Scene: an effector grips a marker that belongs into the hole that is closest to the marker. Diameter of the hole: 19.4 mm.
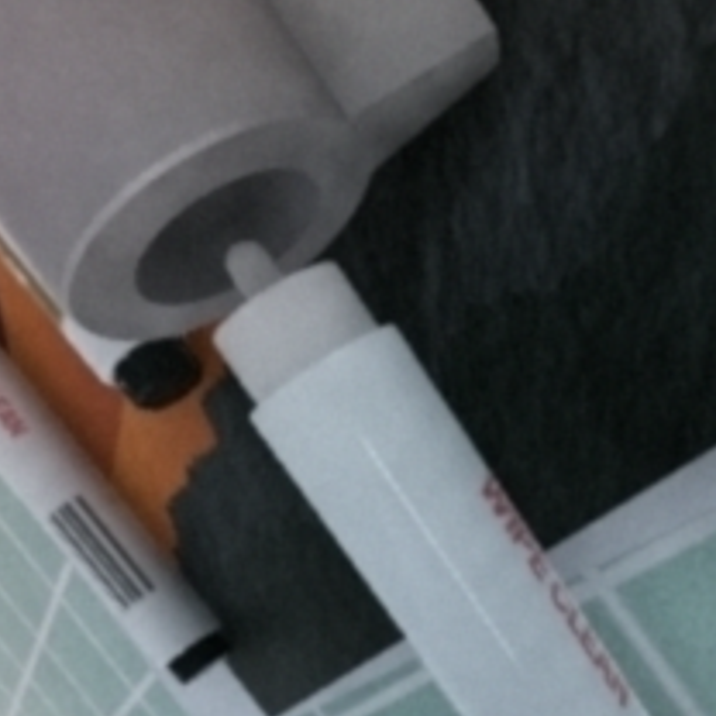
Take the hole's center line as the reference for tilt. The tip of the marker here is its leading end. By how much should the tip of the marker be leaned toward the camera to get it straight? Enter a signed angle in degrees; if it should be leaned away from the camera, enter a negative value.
-7°
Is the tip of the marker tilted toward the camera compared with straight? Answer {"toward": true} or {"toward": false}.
{"toward": true}
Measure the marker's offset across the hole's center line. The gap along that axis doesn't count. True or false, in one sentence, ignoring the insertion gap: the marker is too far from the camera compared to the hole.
False, it is not too far from the camera.
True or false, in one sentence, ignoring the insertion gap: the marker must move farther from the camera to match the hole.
True, it must move farther from the camera.
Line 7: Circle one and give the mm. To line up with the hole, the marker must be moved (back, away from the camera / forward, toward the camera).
Back, away from the camera, 3.4 mm
